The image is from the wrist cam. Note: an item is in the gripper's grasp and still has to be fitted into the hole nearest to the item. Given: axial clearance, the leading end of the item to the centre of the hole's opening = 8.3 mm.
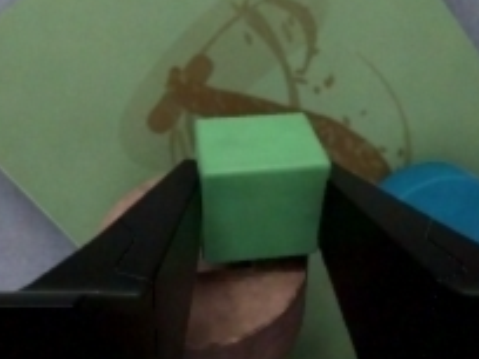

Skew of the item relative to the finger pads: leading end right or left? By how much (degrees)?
0 degrees

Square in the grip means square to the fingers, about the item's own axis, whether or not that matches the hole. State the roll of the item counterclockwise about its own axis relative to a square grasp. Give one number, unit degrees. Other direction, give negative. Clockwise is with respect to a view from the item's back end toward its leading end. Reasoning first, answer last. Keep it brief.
Across its leading end, its midline runs from (199, 232) to (306, 223)
Square in the fingers, that would run from (198, 227) to (307, 227)
So it's rolled about 6° counterclockwise
Final answer: 6

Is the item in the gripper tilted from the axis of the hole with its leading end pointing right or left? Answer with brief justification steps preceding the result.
Leading end at (253, 227)
20 mm back along its center line: (257, 164)
If it were straight, that would be at (252, 165)
The difference has a component of 5.0 px right
At about 4.42 px/mm, that's 5.0 / 4.42 = 1.1 mm
Its back end leans asin(1.1 / 20) = 3° that way, so its leading end points left
Final answer: left

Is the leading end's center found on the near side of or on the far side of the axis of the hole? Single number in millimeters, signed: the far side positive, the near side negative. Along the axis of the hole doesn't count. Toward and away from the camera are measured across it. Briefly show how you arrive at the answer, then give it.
Leading end at (253, 227), hole at (199, 237)
Gap along the axis ≈ 8.3 mm
Pushed straight in, it lands at (253, 250)
Its miss has a component of 15.5 px to the near side
Scale that way ≈ 3.11 px/mm
Offset = 15.5 / 3.11 = 5.0 mm
Final answer: -5.0

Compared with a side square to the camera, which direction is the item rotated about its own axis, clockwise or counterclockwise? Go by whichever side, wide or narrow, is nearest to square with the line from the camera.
counterclockwise

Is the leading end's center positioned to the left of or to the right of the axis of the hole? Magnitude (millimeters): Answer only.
right, 14.0 mm

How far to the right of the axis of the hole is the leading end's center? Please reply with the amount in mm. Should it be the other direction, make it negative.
14.0
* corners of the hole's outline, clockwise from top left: (150, 212), (246, 205), (255, 267), (143, 275)
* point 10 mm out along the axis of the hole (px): (196, 211)
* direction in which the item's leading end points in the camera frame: [0.00, 0.88, 0.48]
